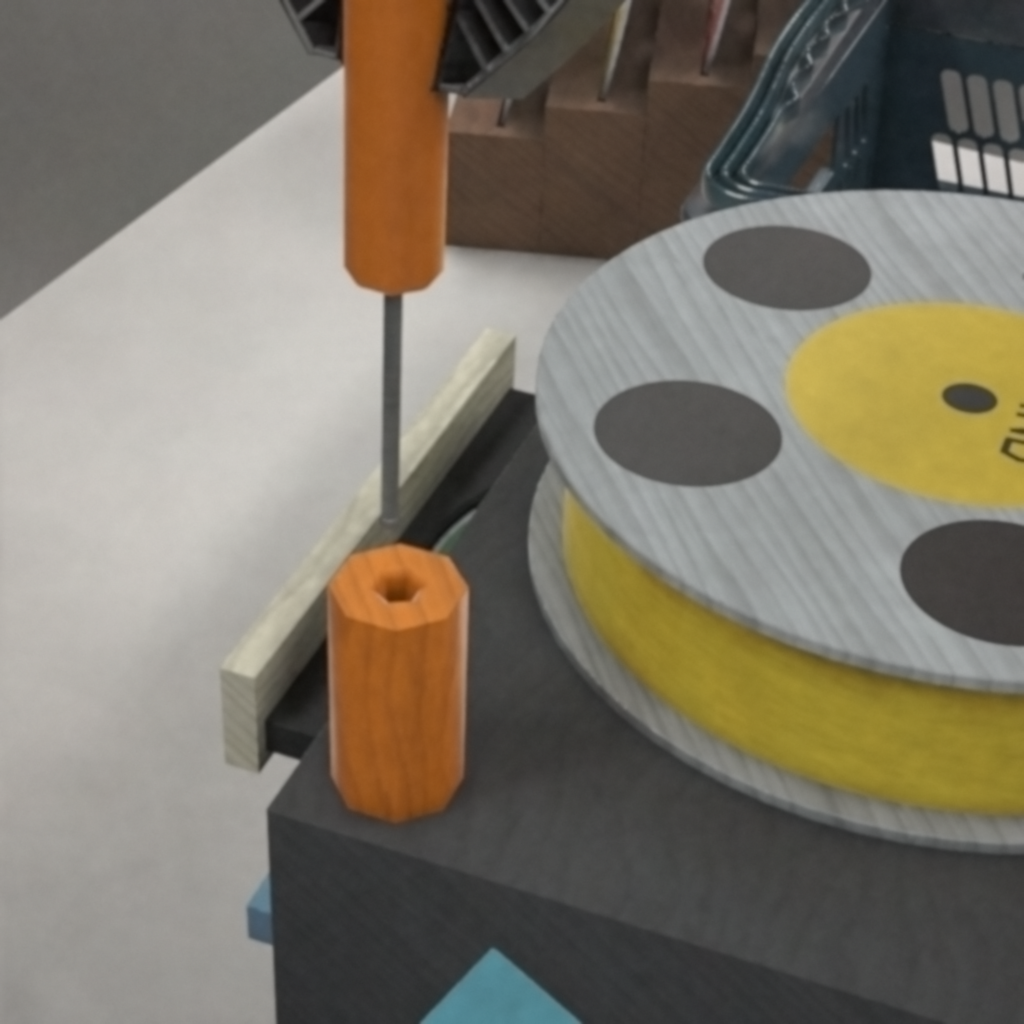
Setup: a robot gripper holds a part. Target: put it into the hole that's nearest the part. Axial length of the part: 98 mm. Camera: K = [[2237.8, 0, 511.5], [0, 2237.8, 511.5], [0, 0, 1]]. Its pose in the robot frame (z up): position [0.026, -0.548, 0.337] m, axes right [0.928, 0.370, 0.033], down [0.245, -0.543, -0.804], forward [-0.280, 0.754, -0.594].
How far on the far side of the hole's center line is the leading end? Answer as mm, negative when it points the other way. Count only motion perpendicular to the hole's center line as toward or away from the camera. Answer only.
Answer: -3.3

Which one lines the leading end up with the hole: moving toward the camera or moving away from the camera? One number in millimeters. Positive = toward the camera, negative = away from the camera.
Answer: -3.3

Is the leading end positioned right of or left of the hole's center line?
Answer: left

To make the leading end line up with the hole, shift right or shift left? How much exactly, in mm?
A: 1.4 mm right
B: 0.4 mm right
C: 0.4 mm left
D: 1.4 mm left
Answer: A

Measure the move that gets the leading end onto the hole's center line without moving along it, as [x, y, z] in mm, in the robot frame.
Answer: [0.0, 3.6, 0.0]

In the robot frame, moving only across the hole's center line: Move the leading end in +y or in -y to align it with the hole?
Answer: +y

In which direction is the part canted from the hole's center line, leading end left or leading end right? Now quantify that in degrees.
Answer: left, 1 degree

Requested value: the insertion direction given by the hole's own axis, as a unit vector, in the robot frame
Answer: [0.00, 0.00, -1.00]

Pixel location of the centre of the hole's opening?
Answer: (397, 585)

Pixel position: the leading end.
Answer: (389, 528)

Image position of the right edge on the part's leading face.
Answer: (400, 528)

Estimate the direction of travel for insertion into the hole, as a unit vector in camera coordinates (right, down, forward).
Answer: [-0.03, 0.80, 0.59]

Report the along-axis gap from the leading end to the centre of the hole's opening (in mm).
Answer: 14.6 mm

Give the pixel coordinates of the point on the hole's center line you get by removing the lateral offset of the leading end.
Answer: (398, 516)

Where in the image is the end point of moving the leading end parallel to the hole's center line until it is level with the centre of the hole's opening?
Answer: (389, 597)

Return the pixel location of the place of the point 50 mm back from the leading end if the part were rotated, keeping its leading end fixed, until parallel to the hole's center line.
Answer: (389, 263)
